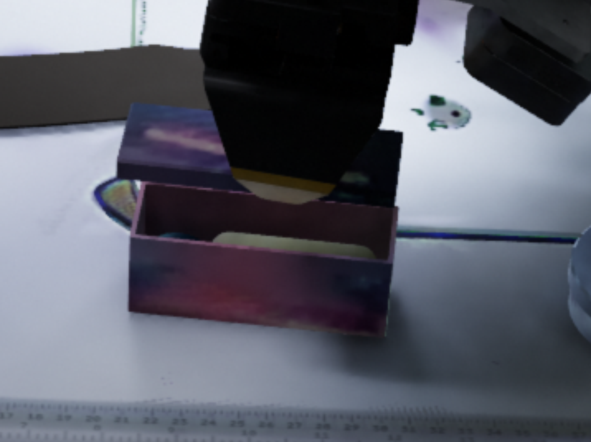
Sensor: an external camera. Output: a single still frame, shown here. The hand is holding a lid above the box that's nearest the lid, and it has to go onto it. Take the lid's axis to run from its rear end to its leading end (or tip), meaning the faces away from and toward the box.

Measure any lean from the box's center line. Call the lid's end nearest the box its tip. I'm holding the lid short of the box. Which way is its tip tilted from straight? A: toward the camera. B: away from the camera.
A

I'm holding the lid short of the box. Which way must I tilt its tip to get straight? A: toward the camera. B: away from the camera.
B

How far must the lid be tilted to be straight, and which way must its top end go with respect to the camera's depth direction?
2 degrees, top end toward the camera

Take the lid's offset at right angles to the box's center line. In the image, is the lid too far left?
Yes
